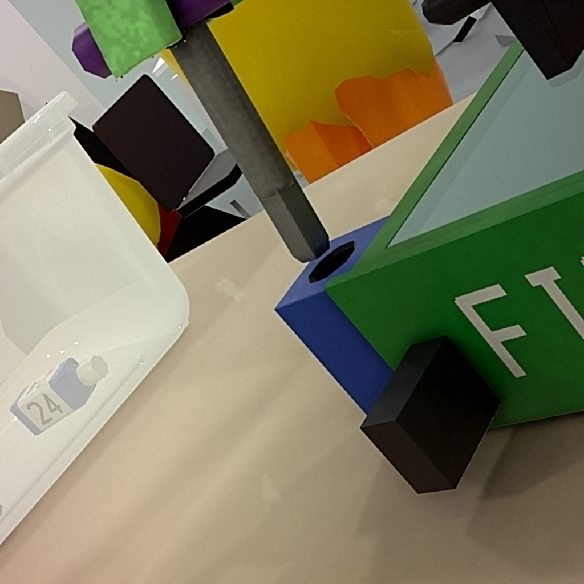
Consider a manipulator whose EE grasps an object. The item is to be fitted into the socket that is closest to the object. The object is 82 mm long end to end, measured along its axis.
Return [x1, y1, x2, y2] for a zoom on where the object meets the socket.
[200, 130, 380, 310]
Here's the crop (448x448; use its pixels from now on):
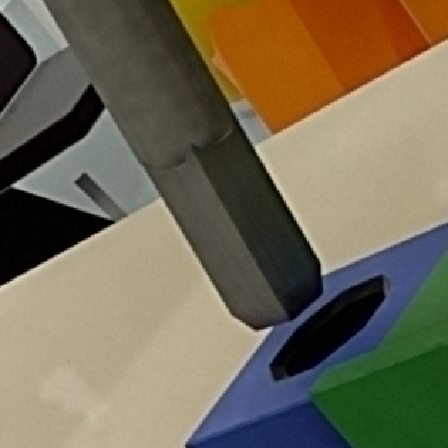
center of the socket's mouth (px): [329, 327]
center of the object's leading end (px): [290, 313]
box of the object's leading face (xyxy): [249, 289, 331, 336]
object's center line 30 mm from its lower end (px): [145, 67]
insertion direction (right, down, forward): [0.63, 0.73, 0.28]
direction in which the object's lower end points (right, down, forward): [0.50, 0.84, 0.23]
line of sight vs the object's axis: 78°
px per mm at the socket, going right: 9.7
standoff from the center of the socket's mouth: 2.5 mm
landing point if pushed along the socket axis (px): [304, 330]

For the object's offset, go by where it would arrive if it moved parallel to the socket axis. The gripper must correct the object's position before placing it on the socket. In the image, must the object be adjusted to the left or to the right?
To the right

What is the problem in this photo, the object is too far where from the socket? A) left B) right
A

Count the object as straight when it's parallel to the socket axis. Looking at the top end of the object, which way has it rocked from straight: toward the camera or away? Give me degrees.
Away from the camera, 3°

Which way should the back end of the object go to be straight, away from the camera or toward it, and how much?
Toward the camera, 3 degrees.

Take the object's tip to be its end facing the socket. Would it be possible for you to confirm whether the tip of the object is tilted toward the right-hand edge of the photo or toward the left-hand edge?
It is tilted toward the left-hand edge.

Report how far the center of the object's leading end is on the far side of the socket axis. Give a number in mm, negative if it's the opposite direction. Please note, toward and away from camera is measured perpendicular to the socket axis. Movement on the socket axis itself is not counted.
5.2

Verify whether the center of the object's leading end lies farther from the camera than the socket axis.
yes
